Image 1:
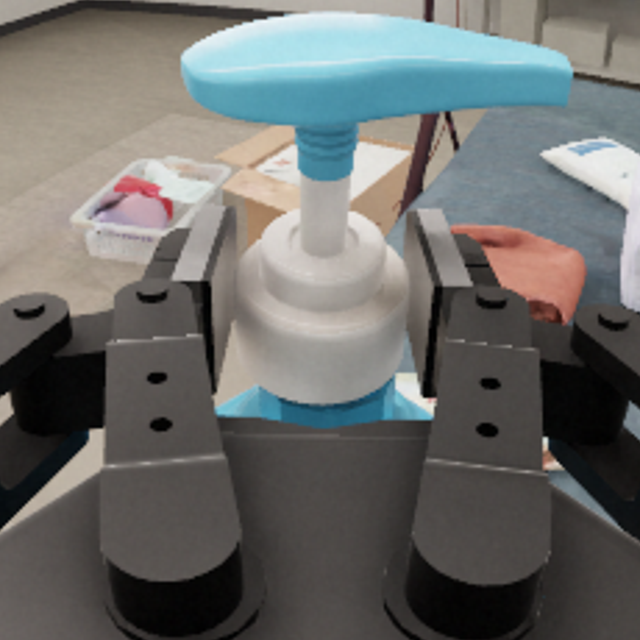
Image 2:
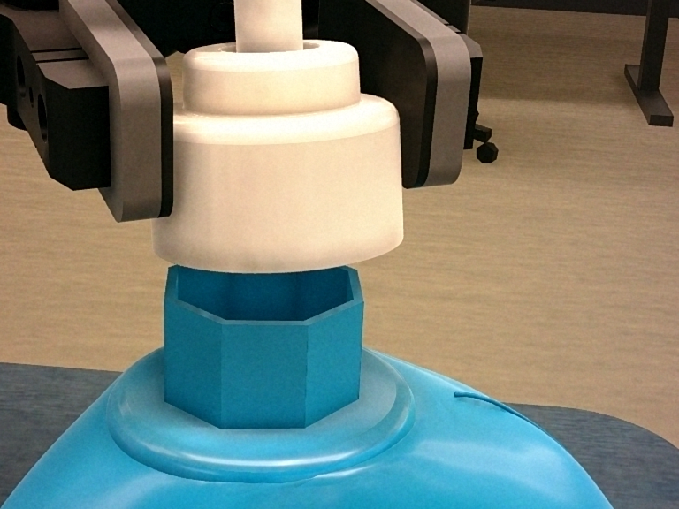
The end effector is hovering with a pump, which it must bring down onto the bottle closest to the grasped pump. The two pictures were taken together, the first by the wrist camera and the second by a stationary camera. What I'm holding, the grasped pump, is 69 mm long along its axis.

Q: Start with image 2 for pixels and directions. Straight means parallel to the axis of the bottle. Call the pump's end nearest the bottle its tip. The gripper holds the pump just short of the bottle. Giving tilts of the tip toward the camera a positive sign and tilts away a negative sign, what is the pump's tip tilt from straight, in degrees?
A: +7°
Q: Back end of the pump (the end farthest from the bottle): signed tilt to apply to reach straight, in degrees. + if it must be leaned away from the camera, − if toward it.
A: -7°
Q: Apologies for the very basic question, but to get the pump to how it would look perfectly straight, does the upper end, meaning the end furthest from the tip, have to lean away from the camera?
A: No
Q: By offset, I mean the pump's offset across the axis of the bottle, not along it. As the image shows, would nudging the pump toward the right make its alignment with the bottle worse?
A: Yes
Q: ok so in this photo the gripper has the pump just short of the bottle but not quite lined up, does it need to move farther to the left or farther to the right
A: farther to the left
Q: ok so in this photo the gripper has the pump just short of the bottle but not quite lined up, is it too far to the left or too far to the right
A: too far to the right
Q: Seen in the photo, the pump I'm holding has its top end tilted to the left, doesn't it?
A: Yes
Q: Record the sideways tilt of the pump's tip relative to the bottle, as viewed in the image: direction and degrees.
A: Right, 4°
